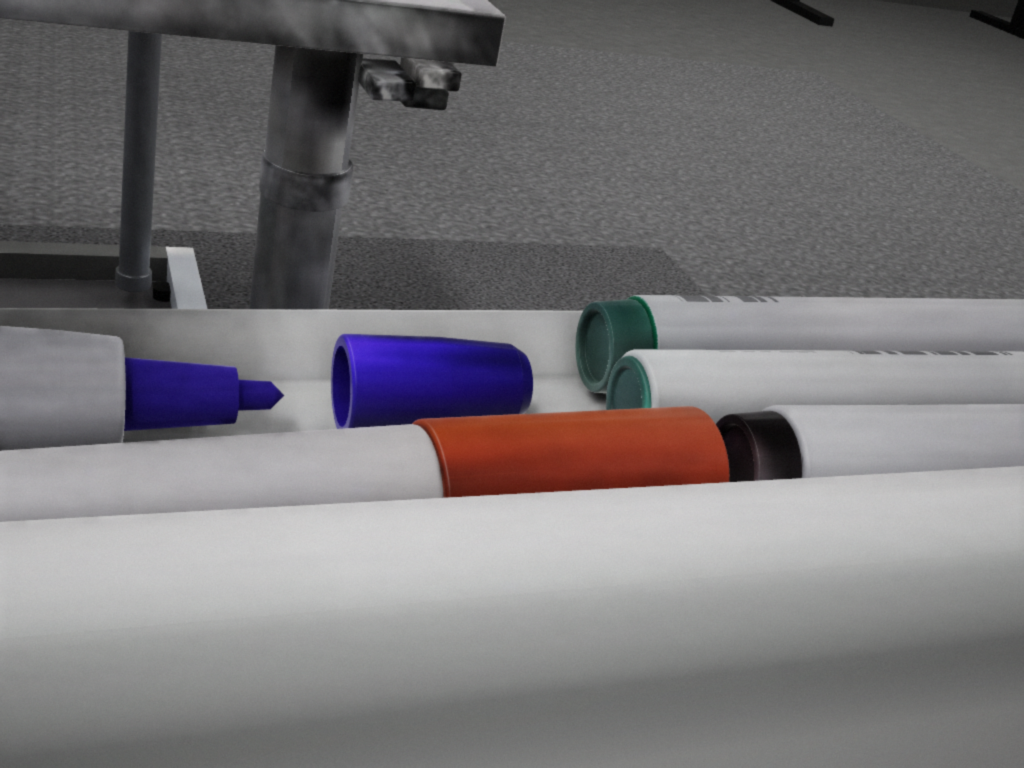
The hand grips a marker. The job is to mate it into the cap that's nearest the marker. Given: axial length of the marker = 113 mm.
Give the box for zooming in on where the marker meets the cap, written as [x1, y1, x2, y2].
[0, 200, 390, 590]
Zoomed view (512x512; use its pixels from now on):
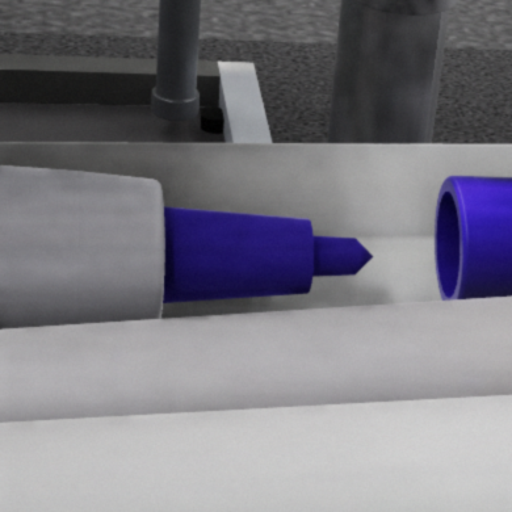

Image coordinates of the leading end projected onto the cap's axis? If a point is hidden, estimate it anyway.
(370, 245)

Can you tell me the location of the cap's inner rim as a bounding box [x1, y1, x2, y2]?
[436, 191, 459, 297]

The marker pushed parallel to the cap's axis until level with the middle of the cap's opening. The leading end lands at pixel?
(452, 254)

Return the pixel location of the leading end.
(373, 256)

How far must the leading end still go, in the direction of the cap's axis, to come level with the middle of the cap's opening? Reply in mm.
8.6 mm

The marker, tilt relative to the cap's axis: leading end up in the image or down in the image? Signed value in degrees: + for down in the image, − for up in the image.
2

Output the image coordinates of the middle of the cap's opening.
(447, 244)

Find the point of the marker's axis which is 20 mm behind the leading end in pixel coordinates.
(179, 254)

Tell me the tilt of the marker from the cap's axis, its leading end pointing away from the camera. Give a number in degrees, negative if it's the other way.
1

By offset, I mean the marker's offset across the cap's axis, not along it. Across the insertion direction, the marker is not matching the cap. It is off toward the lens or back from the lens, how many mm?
Toward the lens, 2.0 mm.

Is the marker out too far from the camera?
No

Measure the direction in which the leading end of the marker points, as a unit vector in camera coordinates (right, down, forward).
[0.93, 0.01, 0.38]

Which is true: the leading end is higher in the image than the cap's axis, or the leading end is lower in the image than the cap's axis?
lower

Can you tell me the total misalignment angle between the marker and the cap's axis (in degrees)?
2
